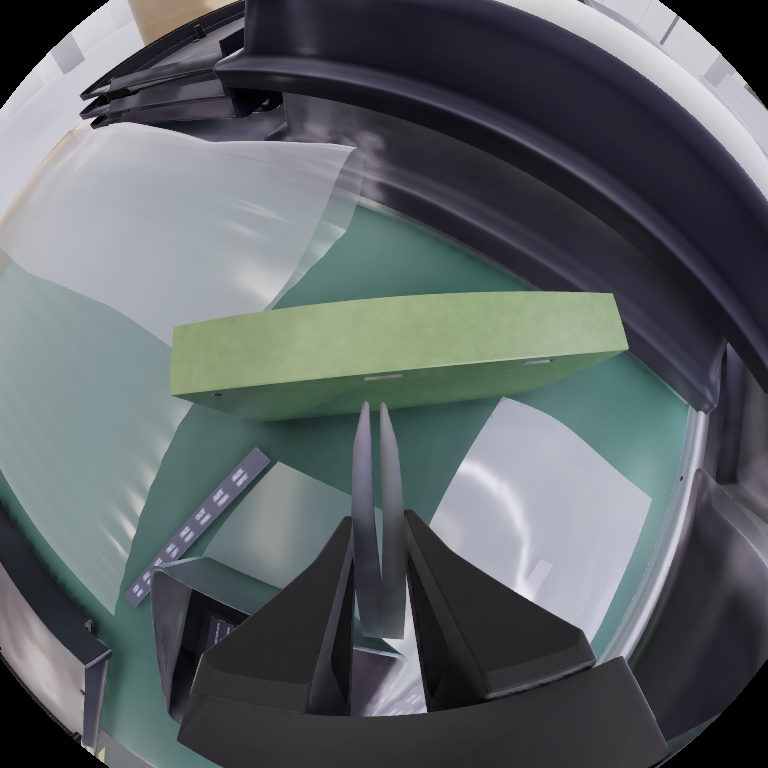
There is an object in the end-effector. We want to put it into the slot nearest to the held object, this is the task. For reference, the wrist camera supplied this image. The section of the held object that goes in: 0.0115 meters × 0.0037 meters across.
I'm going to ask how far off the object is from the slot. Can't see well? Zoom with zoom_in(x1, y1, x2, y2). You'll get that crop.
zoom_in(280, 350, 490, 560)
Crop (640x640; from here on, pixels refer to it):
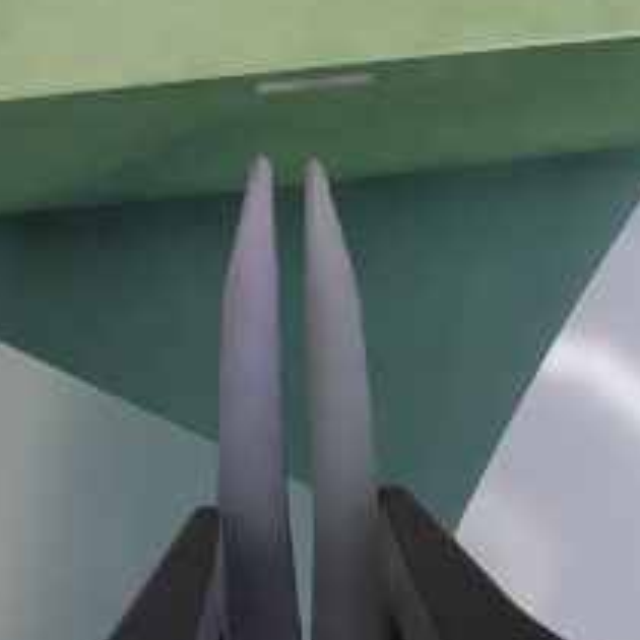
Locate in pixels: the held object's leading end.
[286, 153]
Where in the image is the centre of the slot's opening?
[316, 83]
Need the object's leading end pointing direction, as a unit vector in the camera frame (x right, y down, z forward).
[-0.03, -1.00, -0.08]
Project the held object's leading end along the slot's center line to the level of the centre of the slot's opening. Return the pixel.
[279, 86]
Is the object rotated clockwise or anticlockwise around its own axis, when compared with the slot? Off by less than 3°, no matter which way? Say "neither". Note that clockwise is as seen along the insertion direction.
Anticlockwise
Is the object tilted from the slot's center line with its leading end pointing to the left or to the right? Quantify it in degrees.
Right, 4.8°
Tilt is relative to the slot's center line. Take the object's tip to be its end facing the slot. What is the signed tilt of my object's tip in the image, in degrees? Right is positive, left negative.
4.8°
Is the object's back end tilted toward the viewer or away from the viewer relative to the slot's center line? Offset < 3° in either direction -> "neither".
Away
